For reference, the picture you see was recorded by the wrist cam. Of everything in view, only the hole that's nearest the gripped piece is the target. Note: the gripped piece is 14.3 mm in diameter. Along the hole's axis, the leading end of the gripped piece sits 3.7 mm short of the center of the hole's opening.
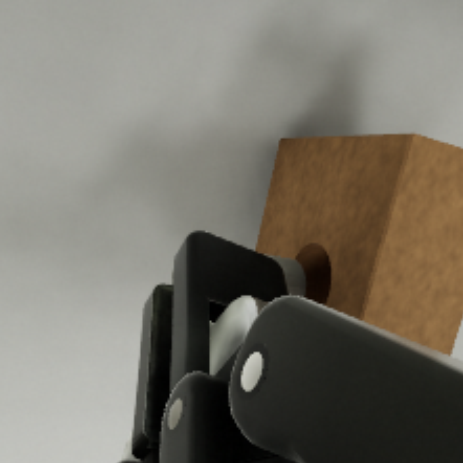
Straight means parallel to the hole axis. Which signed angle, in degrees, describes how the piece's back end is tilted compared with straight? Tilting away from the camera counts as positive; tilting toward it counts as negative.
-13°
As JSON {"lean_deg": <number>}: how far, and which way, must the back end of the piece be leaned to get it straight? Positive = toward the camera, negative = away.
{"lean_deg": -13}
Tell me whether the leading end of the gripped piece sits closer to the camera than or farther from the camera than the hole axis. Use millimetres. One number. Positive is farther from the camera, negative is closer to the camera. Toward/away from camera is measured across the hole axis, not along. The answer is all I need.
3.4
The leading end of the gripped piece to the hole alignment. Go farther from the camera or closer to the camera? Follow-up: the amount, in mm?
3.4 mm closer
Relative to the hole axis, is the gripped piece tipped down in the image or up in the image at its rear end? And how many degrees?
0 degrees
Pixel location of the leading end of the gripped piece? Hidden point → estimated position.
(286, 287)
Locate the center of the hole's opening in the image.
(307, 283)
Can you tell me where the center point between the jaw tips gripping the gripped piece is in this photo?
(212, 282)
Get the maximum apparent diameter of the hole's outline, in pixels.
82
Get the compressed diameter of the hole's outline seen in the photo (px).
43
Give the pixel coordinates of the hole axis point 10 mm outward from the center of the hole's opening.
(270, 277)
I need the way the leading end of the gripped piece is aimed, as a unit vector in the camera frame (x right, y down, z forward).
[0.82, 0.09, 0.57]
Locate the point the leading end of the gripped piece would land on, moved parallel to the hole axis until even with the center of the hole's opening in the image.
(299, 289)
